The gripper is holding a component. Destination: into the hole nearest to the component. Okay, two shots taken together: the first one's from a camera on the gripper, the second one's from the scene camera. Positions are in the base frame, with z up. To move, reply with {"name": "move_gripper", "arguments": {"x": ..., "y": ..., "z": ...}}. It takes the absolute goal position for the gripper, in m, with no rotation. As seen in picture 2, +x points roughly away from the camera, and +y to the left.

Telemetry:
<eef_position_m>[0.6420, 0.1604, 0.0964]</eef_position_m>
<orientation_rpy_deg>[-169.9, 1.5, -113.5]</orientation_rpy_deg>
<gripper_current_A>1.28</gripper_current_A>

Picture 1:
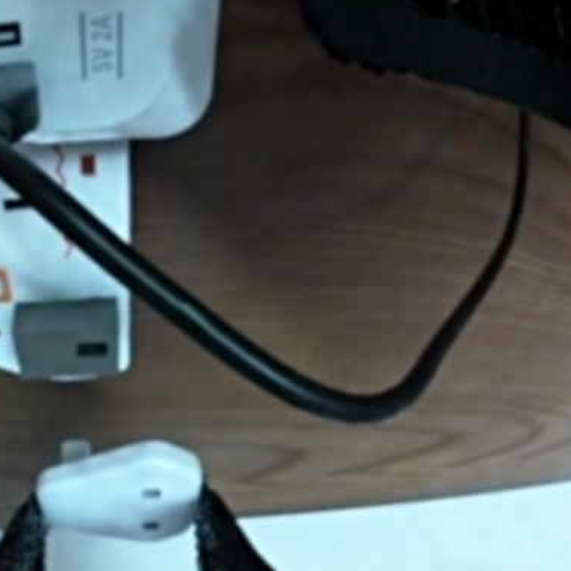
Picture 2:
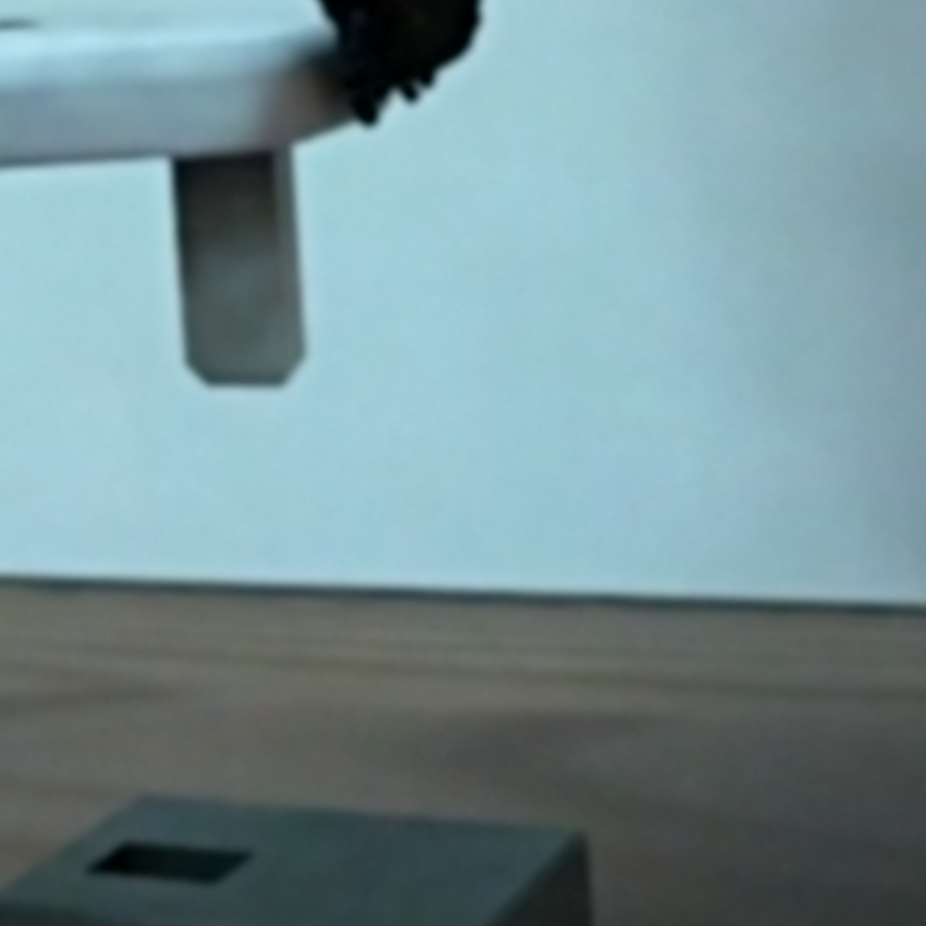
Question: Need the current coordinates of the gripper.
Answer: [0.6420, 0.1604, 0.0964]
